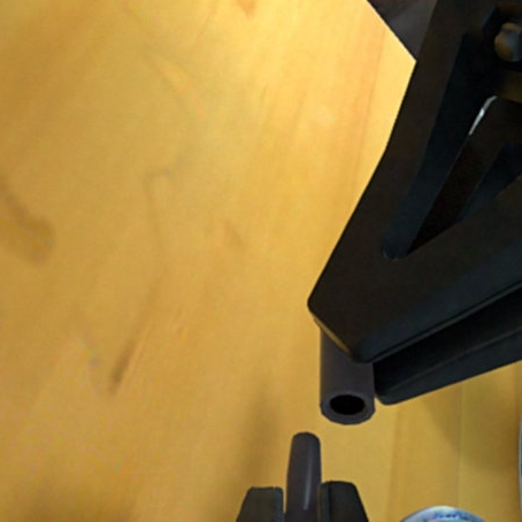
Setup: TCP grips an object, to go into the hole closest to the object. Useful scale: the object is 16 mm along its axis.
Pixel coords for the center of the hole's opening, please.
(347, 407)

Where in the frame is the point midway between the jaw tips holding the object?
(300, 513)

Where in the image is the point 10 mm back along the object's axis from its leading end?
(302, 506)

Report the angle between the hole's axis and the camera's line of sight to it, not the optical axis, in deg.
55

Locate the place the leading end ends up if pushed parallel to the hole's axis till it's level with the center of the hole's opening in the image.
(306, 422)

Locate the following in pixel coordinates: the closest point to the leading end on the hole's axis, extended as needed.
(347, 427)

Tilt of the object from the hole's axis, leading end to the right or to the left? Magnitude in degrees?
0 deg

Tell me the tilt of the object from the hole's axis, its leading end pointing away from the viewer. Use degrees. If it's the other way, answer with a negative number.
6

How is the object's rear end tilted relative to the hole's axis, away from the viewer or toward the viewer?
toward

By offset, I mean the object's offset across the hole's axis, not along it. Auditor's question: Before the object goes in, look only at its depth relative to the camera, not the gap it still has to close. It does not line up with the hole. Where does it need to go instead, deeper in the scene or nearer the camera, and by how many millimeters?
Nearer the camera, 4.3 mm

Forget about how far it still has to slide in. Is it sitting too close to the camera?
No
